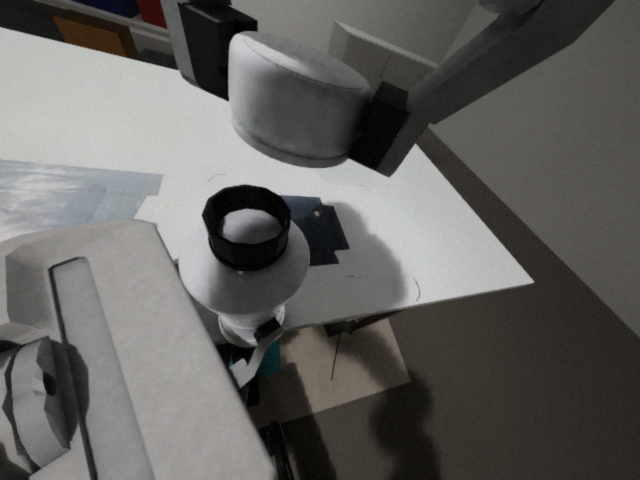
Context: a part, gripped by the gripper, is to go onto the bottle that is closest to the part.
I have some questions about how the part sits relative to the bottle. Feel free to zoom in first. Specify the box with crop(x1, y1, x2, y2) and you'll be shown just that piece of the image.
crop(150, 60, 430, 340)
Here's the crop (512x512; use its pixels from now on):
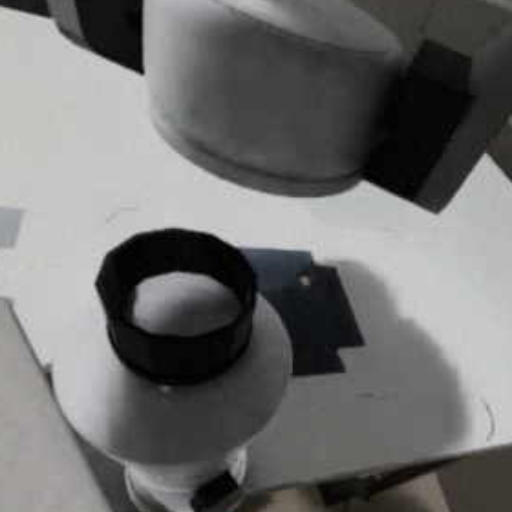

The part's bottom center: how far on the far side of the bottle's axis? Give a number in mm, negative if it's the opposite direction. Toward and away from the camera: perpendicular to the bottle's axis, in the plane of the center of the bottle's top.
11.0

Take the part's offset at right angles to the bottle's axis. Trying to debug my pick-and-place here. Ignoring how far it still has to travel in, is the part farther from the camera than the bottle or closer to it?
Farther

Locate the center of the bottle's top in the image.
[182, 278]

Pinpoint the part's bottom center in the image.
[267, 131]

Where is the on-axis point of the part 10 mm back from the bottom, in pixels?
[278, 69]

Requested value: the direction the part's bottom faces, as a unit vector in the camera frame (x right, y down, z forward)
[-0.28, 0.57, 0.78]

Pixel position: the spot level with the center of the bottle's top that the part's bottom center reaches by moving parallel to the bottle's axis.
[246, 253]

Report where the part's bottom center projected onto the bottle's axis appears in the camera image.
[179, 145]

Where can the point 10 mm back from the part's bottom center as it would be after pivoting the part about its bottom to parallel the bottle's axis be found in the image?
[277, 69]
